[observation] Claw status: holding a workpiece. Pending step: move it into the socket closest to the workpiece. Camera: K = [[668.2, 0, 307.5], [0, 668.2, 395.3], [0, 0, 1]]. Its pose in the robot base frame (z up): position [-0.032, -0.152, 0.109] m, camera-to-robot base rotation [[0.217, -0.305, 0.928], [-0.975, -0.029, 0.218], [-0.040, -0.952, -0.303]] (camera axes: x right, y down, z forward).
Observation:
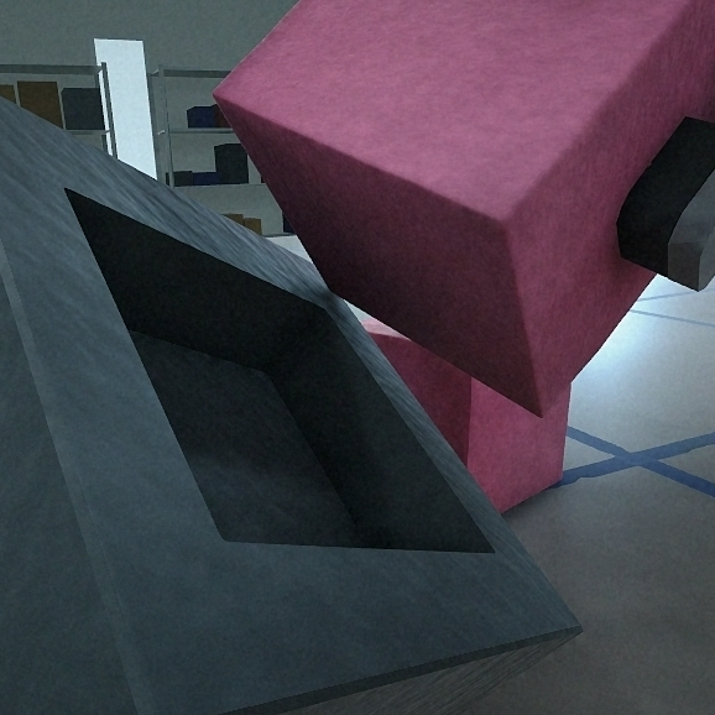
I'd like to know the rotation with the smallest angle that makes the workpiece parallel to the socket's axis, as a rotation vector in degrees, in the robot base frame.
[2, -20, -19]
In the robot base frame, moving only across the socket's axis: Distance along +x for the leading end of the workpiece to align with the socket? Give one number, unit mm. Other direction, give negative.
-23
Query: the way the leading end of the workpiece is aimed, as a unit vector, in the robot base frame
[-0.47, 0.58, -0.66]
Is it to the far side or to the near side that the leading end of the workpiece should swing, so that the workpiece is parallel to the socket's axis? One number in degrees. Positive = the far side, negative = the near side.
+28
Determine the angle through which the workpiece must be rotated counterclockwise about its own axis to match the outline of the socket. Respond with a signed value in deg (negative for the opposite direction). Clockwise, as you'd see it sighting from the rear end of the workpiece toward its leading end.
-3
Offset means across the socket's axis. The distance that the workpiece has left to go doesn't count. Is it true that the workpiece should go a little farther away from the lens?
No
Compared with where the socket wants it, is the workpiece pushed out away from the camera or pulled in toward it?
Pushed out
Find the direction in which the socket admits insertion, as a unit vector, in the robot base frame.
[0.00, 0.69, -0.72]
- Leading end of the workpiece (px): (387, 269)
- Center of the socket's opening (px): (294, 381)
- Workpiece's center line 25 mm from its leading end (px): (474, 167)
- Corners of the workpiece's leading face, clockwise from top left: (208, 94), (509, 223), (541, 421), (327, 292)
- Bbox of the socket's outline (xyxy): [62, 186, 496, 552]
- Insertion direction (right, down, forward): [-0.64, 0.67, 0.37]
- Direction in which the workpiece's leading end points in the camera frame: [-0.64, 0.76, -0.11]
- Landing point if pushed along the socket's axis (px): (318, 343)
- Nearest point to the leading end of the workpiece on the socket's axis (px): (375, 295)
